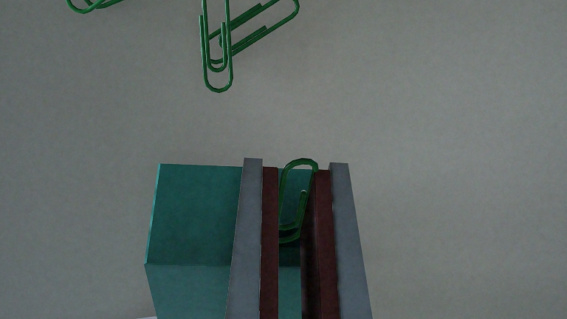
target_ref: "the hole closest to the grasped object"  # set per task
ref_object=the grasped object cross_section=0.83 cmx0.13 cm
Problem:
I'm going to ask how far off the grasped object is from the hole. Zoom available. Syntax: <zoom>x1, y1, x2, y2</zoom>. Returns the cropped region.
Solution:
<zoom>220, 140, 360, 280</zoom>
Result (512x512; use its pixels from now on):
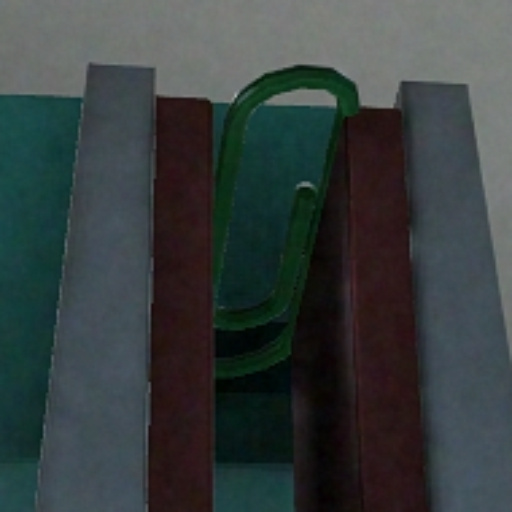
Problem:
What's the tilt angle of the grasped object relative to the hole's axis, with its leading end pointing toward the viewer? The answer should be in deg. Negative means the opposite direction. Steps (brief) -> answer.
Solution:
If it were straight, the grasped object would be seen about 29° from end-on
It's seen about 30° from end-on
Its back end leans 30 - 29 = 1° away from the viewer, so its leading end points toward the viewer
So: 1
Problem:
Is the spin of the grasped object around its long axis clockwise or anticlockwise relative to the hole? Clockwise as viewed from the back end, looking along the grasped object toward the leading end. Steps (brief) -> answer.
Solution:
Across its leading end, its midline runs from x=183, y=378 to x=280, y=366
Matched to the hole, that would run from x=182, y=370 to x=281, y=374
So it's rolled about 11° anticlockwise
So: anticlockwise
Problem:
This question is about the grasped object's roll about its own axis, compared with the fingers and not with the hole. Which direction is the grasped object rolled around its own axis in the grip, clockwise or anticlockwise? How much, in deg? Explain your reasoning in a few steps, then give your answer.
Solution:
Across its leading end, its midline runs from x=183, y=378 to x=280, y=366
Square in the fingers, that would run from x=182, y=370 to x=281, y=374
So it's rolled about 11° anticlockwise
So: 11 degrees anticlockwise
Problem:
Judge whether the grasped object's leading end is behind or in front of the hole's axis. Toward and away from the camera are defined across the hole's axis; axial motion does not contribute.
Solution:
in front
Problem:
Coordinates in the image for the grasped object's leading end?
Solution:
x=232, y=372
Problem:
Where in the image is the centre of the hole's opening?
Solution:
x=228, y=355
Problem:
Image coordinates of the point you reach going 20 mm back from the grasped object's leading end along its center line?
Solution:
x=267, y=185
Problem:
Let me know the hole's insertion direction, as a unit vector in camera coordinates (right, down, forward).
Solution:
[-0.08, 0.59, 0.80]
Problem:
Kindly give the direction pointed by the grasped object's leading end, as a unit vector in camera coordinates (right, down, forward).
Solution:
[-0.10, 0.61, 0.79]
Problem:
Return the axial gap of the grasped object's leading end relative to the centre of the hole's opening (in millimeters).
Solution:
1.1
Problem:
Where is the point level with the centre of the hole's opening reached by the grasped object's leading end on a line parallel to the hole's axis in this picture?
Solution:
x=230, y=381
